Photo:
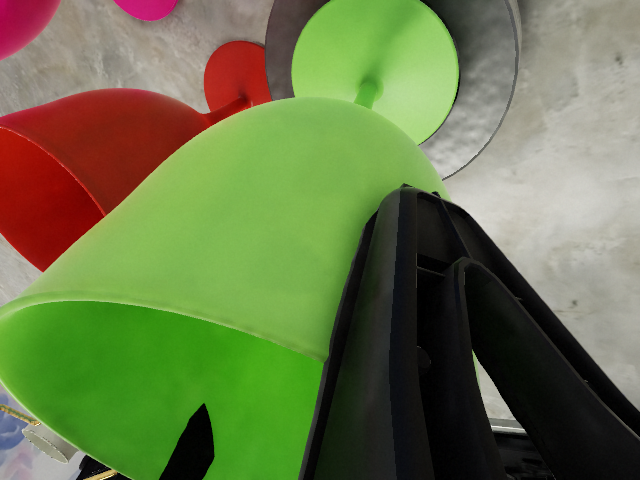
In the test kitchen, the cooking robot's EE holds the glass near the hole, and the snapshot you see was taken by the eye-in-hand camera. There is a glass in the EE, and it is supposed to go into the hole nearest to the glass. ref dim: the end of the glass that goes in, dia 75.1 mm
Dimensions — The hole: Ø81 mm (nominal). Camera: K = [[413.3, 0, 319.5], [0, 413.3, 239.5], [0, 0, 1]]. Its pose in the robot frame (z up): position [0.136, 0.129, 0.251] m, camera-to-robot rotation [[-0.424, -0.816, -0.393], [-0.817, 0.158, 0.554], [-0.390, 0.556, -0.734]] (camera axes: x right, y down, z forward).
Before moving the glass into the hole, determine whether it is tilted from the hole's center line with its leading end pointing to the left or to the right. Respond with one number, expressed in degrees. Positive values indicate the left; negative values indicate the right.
+9.1

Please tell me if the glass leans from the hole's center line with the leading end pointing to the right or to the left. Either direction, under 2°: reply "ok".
Left

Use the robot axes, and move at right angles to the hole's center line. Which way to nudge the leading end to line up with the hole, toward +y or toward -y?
+y

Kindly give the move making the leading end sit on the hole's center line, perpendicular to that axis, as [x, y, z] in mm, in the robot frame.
[-2.6, 5.7, 0.0]

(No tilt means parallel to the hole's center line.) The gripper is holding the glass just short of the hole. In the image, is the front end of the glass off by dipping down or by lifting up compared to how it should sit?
up

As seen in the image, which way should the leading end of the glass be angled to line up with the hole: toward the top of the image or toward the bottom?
bottom

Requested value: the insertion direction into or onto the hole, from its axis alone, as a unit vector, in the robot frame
[0.00, 0.00, -1.00]

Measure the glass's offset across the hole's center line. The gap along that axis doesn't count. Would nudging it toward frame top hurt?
Yes

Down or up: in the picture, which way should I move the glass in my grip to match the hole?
down

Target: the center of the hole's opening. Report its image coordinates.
(376, 79)

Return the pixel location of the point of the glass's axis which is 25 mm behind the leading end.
(362, 105)

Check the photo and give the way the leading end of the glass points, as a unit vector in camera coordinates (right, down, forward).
[0.24, -0.66, 0.72]

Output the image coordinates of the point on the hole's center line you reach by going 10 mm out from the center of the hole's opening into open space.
(370, 84)

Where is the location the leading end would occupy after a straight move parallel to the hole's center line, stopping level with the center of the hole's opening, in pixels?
(385, 69)

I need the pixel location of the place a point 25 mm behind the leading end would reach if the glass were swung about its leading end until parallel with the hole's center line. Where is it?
(353, 99)
